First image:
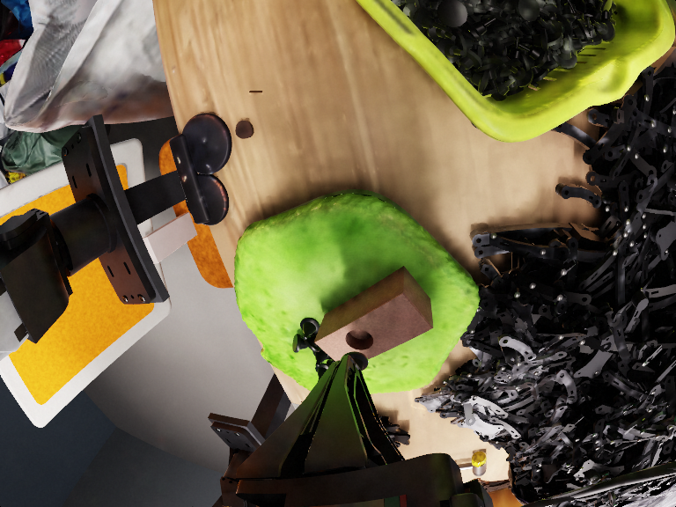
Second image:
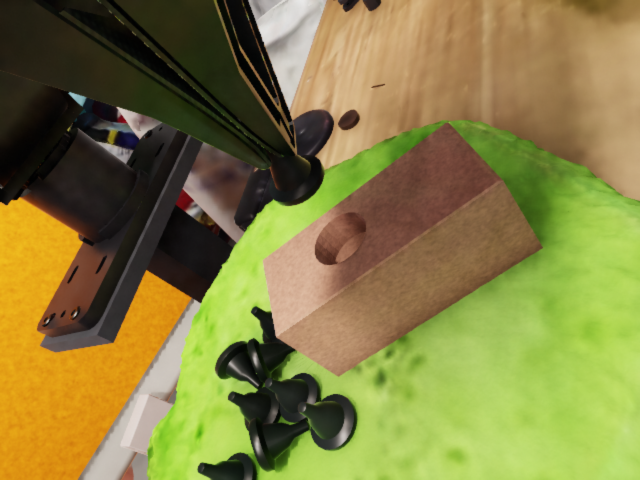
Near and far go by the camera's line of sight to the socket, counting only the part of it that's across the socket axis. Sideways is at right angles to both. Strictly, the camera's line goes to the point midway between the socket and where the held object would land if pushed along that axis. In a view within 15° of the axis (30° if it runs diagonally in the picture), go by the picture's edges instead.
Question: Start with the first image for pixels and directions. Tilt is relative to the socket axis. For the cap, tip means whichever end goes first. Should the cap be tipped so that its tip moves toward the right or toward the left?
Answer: Its tip should move toward the right.
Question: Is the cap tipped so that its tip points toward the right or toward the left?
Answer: Its tip points toward the left.
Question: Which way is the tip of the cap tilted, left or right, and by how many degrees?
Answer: Left, 9 degrees
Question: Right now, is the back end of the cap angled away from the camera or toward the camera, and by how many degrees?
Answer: Toward the camera, 2 degrees
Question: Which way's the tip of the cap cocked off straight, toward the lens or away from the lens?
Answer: Away
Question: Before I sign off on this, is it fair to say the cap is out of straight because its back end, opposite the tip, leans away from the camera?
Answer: No
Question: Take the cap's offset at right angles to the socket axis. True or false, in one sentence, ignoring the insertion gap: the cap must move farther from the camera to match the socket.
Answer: True, it must move farther from the camera.
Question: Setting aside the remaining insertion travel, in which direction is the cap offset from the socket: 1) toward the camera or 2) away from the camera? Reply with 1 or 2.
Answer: 1
